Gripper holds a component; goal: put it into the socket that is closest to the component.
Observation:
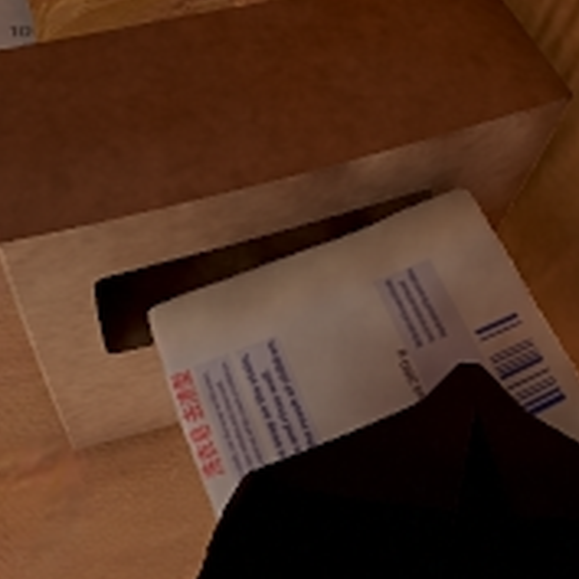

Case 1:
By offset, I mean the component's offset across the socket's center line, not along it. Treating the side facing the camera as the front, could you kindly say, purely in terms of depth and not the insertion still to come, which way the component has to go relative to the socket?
Toward the front
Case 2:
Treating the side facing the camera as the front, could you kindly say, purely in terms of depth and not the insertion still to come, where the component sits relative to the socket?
Behind it
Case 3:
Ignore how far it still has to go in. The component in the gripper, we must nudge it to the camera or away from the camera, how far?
To the camera, 4.5 mm.
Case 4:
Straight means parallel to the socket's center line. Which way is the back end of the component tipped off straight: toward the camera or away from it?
The back end is tipped toward the camera.
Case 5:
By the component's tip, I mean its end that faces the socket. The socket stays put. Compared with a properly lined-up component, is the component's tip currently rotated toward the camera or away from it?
The tip is rotated 2° away from the camera.
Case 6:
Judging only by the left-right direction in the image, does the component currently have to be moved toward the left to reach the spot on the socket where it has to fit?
Yes
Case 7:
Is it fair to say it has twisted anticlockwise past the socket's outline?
Yes
